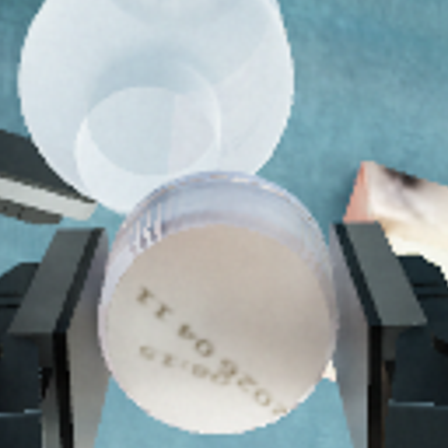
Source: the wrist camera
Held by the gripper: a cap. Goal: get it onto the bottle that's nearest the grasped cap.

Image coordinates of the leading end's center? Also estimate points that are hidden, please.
[219, 277]

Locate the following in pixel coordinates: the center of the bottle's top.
[147, 154]

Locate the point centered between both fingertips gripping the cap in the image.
[220, 306]

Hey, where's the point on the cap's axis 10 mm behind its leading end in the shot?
[219, 304]

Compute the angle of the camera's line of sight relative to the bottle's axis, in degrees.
22.5

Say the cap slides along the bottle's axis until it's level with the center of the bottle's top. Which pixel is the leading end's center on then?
[215, 185]

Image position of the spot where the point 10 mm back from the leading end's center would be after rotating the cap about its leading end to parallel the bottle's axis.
[220, 312]

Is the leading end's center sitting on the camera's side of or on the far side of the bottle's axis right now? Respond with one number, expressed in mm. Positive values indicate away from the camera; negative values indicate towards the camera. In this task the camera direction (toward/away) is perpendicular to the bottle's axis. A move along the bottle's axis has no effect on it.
6

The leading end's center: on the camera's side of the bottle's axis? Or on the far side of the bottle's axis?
Far side

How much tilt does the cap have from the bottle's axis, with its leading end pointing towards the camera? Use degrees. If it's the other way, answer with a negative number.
-6.9

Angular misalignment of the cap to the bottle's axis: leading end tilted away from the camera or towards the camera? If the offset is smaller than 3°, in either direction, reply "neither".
Away
